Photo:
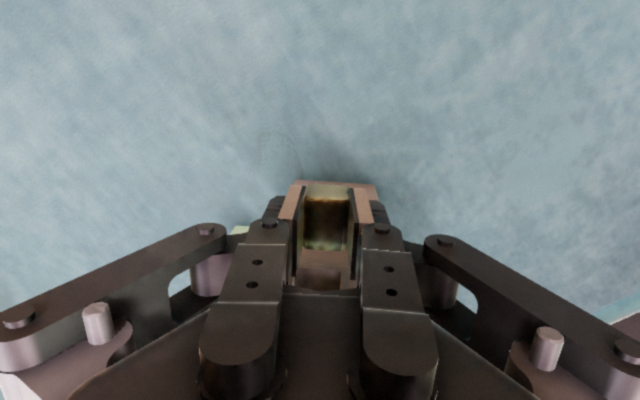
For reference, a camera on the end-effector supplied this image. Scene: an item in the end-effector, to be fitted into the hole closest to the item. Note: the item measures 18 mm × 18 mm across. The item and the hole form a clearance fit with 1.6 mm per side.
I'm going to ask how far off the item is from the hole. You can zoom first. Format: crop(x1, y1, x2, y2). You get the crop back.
crop(230, 180, 420, 370)
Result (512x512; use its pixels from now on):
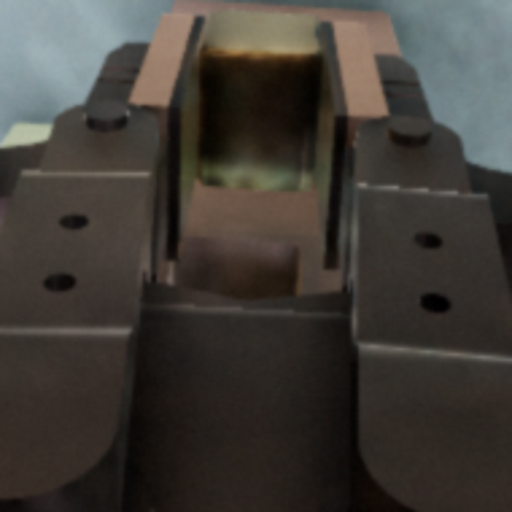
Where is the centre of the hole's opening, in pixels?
[235, 274]
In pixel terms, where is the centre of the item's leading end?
[256, 164]
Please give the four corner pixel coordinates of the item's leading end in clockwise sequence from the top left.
[204, 135], [311, 141], [313, 196], [194, 188]
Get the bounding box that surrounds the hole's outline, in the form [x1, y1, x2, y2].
[162, 235, 302, 318]
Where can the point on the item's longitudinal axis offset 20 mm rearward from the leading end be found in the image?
[262, 48]
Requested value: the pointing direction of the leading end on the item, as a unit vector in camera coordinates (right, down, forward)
[-0.04, 0.92, 0.38]
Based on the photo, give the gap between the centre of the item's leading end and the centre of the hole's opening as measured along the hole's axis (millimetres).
17.1 mm
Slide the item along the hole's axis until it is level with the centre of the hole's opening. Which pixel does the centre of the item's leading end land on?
[249, 255]
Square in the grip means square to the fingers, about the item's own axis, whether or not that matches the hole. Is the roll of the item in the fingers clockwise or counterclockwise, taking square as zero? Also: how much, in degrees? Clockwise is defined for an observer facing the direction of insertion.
Clockwise, 1°
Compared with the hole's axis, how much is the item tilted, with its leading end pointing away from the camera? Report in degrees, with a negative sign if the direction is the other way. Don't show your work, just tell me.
1
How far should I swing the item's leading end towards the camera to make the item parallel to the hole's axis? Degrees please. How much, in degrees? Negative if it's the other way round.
1
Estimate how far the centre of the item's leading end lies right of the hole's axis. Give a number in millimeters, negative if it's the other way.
2.1
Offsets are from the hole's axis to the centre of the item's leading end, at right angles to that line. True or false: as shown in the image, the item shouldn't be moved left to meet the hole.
False
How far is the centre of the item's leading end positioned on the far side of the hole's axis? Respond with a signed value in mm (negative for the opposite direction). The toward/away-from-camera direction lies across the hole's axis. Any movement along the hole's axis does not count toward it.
5.8
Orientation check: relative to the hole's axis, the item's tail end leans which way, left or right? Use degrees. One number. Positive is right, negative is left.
-1
